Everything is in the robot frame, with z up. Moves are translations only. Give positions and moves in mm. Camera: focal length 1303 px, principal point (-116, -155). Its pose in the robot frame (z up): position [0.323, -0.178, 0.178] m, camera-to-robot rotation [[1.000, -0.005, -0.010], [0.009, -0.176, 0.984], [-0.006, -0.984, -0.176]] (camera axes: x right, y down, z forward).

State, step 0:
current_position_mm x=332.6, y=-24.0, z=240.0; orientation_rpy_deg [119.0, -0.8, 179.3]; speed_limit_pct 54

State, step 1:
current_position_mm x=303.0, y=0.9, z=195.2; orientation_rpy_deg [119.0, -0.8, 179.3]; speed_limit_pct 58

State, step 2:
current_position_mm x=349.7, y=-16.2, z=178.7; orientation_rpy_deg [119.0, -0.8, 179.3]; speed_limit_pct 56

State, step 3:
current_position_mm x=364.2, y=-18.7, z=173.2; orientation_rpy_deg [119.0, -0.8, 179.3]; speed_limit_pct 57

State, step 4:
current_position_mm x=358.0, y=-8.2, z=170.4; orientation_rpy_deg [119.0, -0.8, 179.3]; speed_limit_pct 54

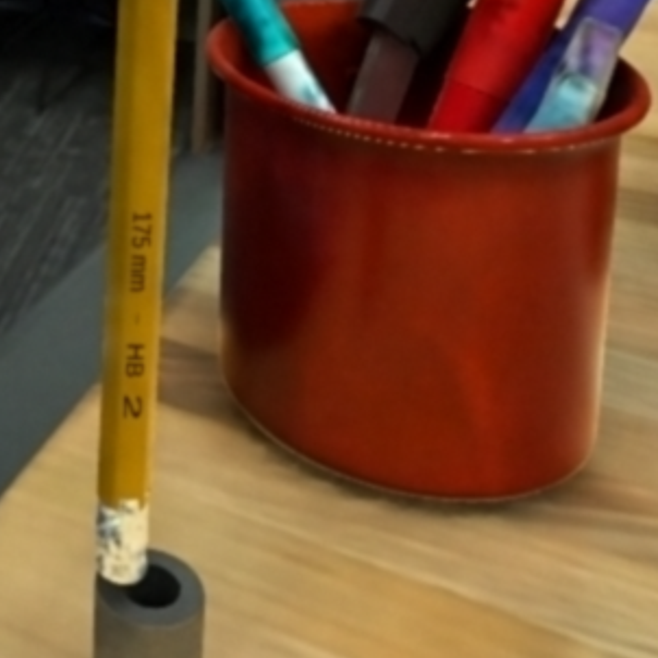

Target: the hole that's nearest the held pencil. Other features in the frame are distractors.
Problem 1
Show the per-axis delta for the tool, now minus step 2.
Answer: x=8.3, y=8.0, z=-8.3

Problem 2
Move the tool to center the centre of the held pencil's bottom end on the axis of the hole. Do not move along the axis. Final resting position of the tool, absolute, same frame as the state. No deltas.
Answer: x=362.6, y=-7.5, z=170.4
